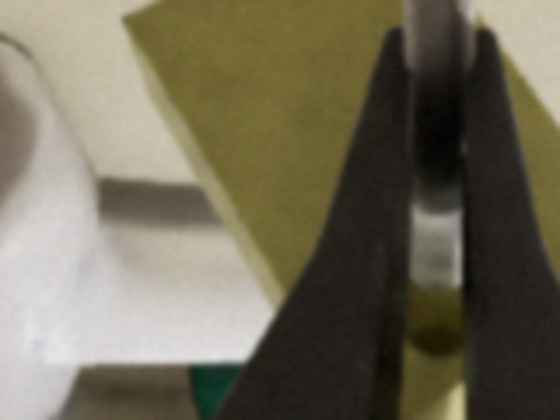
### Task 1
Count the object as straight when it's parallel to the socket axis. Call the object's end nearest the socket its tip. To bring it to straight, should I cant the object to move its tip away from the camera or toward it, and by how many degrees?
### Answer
Tip away from the camera, 17°
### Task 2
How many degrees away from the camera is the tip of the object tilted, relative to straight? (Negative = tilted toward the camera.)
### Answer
-17°
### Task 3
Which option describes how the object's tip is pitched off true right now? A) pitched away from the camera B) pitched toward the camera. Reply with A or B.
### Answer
B
